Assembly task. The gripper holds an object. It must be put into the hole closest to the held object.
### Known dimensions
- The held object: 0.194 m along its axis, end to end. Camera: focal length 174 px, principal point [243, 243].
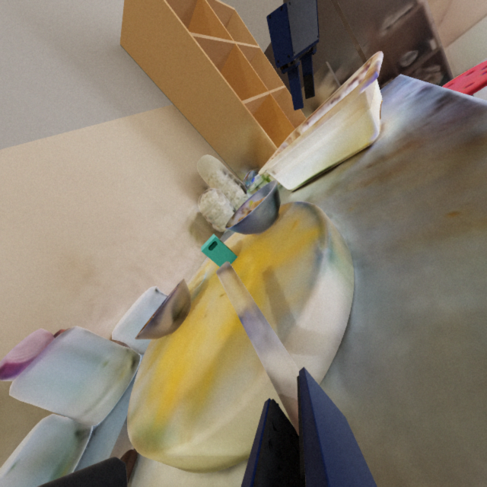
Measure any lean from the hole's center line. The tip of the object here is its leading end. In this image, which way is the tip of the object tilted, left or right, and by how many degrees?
Left, 13 degrees
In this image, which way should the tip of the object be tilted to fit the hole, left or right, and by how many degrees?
Right, 13 degrees
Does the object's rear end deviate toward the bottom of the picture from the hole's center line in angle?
Yes
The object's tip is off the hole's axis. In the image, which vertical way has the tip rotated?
Up
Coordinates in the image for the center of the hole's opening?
[212, 246]
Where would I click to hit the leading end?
[222, 267]
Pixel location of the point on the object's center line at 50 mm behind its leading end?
[244, 304]
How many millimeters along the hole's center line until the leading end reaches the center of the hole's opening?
Can't tell exactly from nearly end-on: about 142 to 176 mm. A look from the side would help.
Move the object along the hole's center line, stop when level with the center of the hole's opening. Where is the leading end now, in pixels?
[212, 242]
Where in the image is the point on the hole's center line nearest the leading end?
[224, 273]
